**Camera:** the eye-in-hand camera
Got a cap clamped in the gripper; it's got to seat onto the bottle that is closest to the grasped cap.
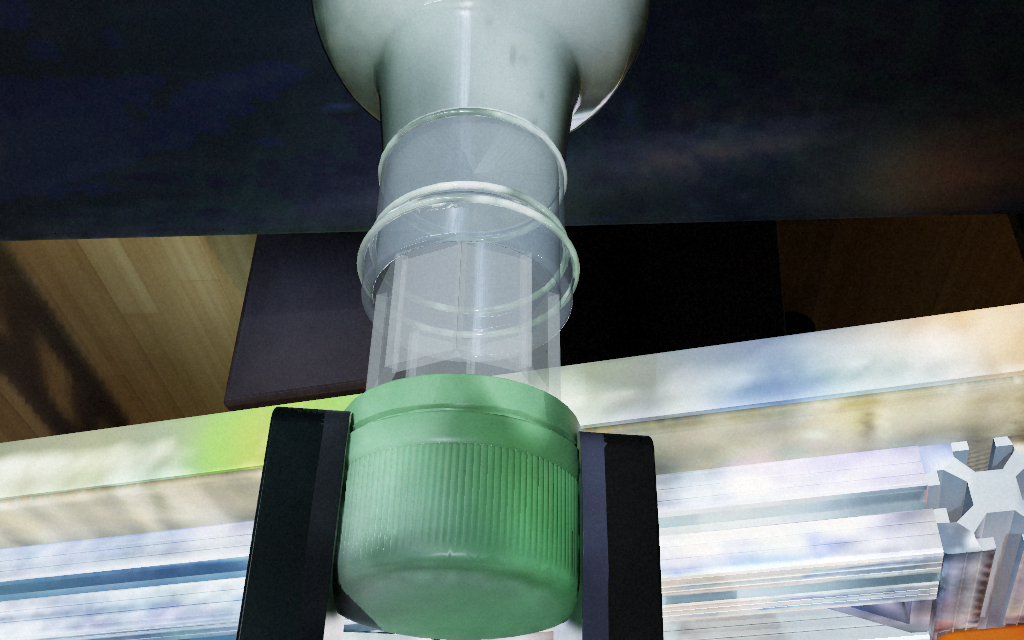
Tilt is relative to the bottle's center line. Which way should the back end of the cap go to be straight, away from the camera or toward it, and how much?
Toward the camera, 4 degrees.
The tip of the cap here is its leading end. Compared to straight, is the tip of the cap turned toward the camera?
Yes
